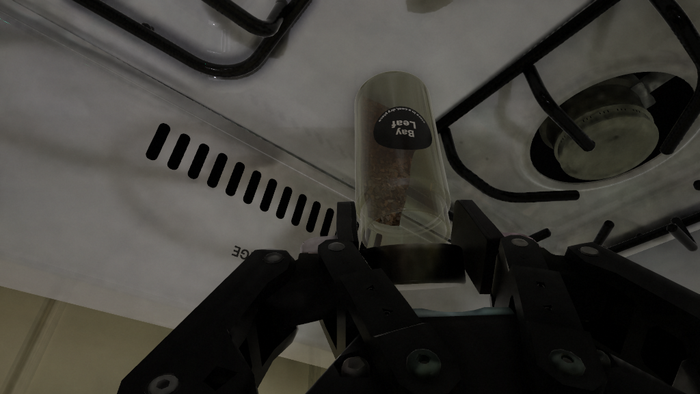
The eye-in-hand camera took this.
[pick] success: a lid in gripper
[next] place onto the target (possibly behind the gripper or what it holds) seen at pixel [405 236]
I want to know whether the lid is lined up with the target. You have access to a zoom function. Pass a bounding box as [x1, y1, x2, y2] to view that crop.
[290, 150, 460, 320]
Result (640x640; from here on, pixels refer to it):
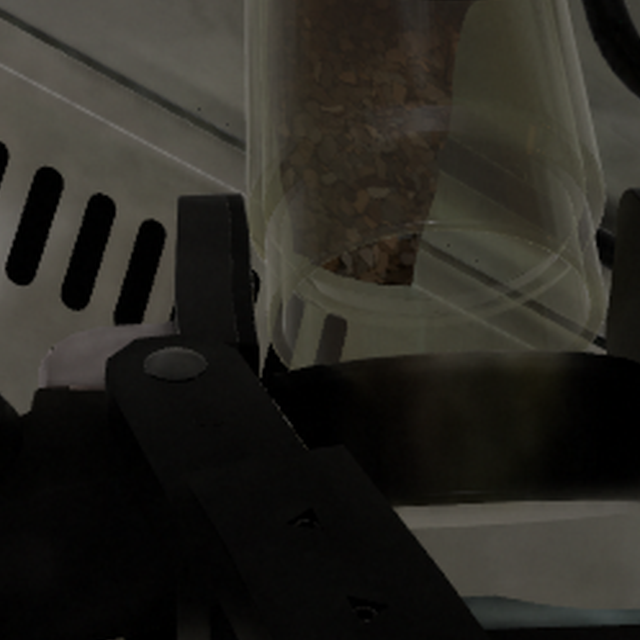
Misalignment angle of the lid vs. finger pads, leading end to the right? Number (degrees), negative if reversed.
-1
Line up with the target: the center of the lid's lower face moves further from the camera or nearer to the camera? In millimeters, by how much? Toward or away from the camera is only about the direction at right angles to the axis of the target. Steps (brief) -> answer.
Leading end at (437, 382), target at (435, 325)
Gap along the axis ≈ 10.1 mm
Pushed straight on, it lands at (429, 304)
Its miss has a component of 21.8 px nearer to the camera
Scale that way ≈ 4.92 px/mm
Offset = 21.8 / 4.92 = 4.4 mm
=> Further, 4.4 mm
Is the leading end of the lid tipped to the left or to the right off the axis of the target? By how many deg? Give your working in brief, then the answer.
Leading end at (437, 382)
10 mm back along its center line: (444, 477)
If it were straight, that would be at (445, 467)
The difference has a component of 1.9 px to the left
At about 9.72 px/mm, that's 1.9 / 9.72 = 0.2 mm
Its tail end leans asin(0.2 / 10) = 1° that way, so its leading end points to the right
=> Right, 1 degree
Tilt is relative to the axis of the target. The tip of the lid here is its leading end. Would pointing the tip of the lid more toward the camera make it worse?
Yes
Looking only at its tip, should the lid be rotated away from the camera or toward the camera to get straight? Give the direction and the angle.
Away from the camera, 23°
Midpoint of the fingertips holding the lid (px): (421, 268)
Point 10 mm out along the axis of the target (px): (443, 402)
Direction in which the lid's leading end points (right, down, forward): [-0.04, -0.96, 0.27]
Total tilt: 23 degrees
